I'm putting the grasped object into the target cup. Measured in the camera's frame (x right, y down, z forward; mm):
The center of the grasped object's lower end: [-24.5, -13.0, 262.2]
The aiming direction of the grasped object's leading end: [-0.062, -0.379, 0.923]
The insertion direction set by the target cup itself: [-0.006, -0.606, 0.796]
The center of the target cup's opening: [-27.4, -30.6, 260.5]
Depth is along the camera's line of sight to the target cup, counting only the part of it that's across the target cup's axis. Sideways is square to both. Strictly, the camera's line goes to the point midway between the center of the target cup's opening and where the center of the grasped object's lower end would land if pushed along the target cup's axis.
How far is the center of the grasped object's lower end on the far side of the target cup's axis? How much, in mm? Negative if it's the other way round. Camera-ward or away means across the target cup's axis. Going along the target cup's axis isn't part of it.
14
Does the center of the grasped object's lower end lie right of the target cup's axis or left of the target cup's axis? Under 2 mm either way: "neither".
Right
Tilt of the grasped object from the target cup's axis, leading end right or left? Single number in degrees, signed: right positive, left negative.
-1
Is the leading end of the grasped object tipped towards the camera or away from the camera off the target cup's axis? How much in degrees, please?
15 degrees away
